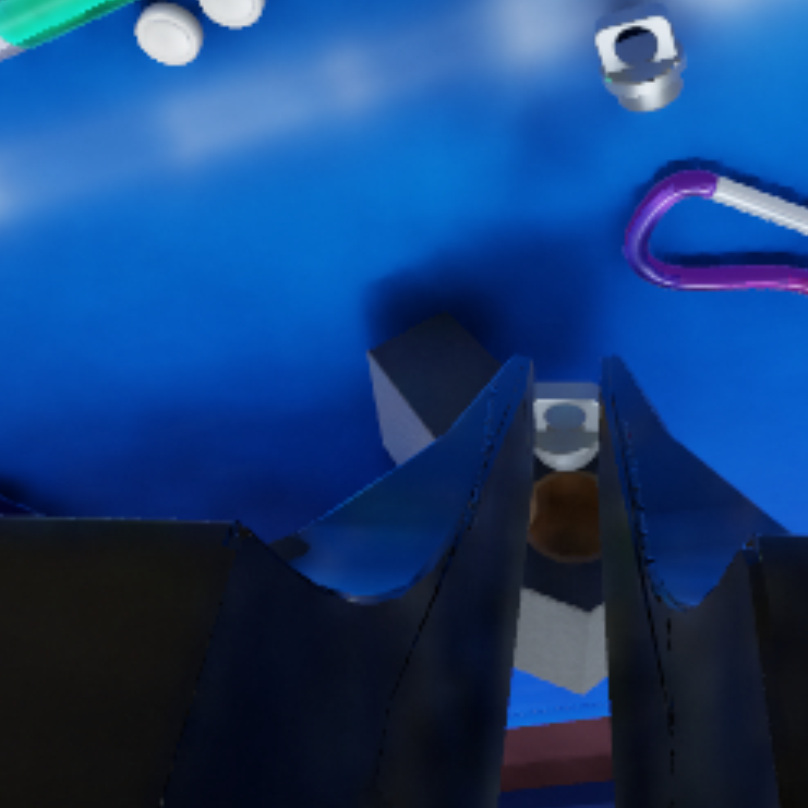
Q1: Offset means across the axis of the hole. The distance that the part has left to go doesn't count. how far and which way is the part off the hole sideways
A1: 2 mm left
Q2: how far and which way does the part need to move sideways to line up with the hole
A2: 2 mm right
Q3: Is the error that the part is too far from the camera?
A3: Yes
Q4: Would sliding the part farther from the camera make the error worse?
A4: Yes
